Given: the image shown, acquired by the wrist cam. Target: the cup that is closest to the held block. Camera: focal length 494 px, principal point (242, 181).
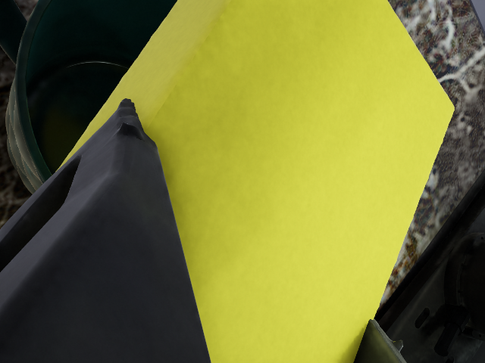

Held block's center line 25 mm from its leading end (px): (314, 165)
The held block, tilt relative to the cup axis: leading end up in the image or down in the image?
Up
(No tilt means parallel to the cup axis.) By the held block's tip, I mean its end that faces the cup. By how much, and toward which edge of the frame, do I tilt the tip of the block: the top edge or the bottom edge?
5° toward the bottom edge
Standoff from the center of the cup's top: 22.8 mm
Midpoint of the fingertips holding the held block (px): (230, 216)
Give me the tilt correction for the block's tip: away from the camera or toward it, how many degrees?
Away from the camera, 5°
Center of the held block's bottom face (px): (236, 166)
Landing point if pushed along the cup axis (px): (191, 172)
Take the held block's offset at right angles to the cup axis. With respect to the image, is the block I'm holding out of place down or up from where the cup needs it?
down
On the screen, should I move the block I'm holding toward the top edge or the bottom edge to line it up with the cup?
top
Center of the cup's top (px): (189, 100)
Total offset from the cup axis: 20.1 mm
